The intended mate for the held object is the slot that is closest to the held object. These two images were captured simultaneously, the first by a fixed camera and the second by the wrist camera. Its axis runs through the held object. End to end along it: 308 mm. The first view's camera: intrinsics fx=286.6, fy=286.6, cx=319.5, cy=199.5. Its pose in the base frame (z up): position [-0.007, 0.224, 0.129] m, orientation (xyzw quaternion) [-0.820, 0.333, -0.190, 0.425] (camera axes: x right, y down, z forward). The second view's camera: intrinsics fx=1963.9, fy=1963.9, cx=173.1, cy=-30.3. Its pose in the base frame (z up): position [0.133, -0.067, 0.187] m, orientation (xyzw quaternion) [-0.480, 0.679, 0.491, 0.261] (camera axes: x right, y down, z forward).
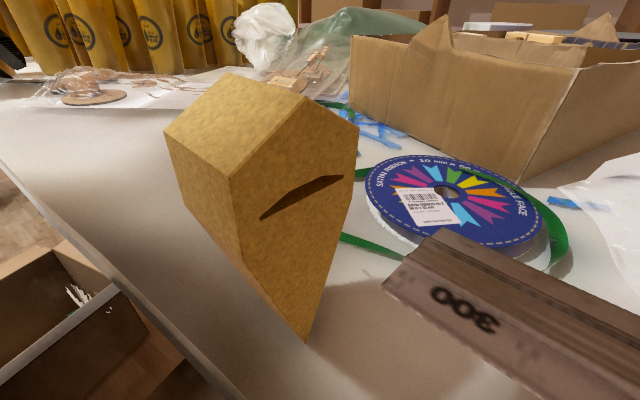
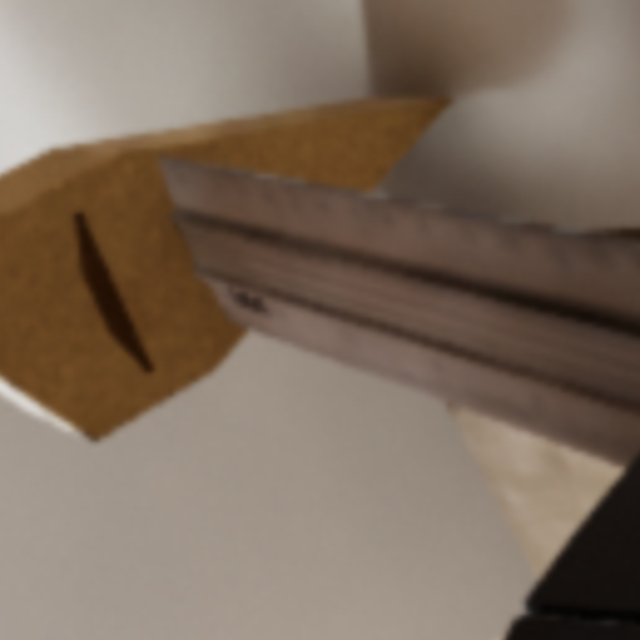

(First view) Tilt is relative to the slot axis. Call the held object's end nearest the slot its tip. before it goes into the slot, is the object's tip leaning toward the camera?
no

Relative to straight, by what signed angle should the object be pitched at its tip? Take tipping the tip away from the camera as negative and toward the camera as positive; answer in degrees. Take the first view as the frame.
+3°

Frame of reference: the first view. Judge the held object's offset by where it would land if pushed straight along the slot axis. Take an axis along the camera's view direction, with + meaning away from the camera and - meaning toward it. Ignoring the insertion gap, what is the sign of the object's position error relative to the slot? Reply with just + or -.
+

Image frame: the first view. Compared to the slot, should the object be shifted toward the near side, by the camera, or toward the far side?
Toward the near side, 12.5 mm.

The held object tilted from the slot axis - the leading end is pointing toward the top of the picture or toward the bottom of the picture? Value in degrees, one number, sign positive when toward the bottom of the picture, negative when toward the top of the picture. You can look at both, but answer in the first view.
2

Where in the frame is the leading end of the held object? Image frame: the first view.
(415, 250)

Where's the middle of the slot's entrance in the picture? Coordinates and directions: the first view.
(306, 190)

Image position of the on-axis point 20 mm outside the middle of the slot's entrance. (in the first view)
(360, 221)

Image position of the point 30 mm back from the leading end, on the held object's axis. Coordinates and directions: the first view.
(550, 323)

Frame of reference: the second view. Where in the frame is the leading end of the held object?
(190, 242)

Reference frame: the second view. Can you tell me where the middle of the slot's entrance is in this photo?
(106, 297)

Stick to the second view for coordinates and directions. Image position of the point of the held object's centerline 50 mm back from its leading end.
(313, 277)

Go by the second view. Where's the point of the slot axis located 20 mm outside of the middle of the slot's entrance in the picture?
(148, 307)

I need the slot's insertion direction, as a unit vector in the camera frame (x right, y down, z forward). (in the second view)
[-0.39, 0.06, 0.92]

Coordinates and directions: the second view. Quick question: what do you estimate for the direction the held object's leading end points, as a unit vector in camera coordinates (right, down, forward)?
[-0.36, 0.03, 0.93]

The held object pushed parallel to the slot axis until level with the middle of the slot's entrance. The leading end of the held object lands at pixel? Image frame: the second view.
(121, 230)

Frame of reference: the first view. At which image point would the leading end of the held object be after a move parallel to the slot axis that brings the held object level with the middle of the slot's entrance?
(328, 200)

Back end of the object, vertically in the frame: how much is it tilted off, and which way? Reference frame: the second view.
2°, down

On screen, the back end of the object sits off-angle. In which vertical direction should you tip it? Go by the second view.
Up
